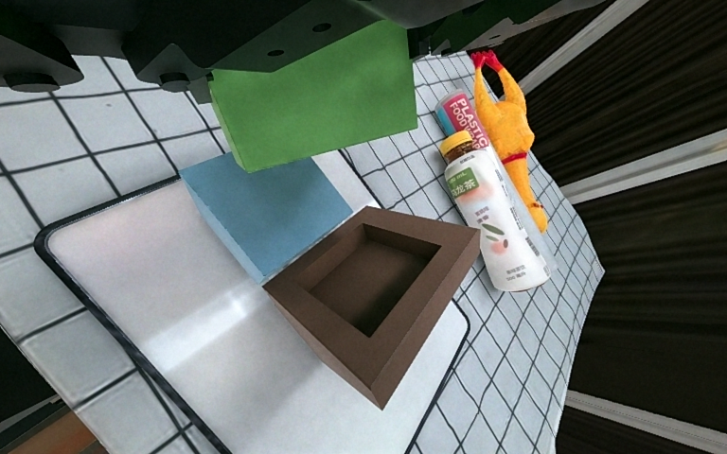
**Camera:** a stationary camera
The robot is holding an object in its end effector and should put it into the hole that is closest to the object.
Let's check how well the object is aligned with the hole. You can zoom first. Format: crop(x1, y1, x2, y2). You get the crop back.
crop(190, 30, 600, 440)
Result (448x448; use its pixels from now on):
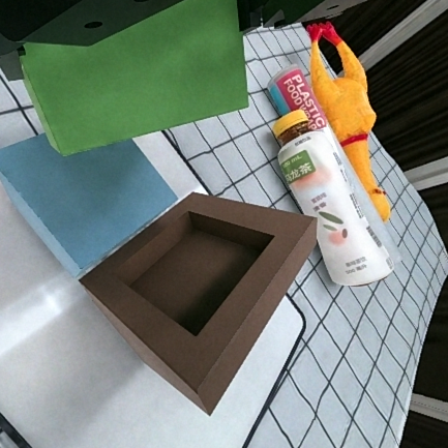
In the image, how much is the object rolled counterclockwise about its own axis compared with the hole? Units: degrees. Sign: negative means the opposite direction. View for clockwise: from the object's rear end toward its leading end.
-15
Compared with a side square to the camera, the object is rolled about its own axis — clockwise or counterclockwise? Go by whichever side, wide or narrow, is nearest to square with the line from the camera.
counterclockwise
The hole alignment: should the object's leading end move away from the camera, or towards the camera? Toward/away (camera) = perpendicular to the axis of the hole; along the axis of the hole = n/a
towards
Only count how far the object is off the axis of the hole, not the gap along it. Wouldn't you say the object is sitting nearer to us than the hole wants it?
No
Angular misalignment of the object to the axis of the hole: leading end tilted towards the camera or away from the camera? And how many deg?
towards, 7°
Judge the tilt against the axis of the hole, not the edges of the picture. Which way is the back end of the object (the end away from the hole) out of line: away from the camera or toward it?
Away from the camera
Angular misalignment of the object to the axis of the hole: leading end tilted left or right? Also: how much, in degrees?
left, 4°
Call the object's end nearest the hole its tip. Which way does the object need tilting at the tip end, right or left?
Right
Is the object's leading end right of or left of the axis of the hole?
left
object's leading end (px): [137, 130]
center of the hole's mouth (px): [190, 255]
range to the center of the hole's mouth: 15.4 cm
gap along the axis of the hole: 79.5 mm
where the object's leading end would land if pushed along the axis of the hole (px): [183, 255]
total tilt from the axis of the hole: 8°
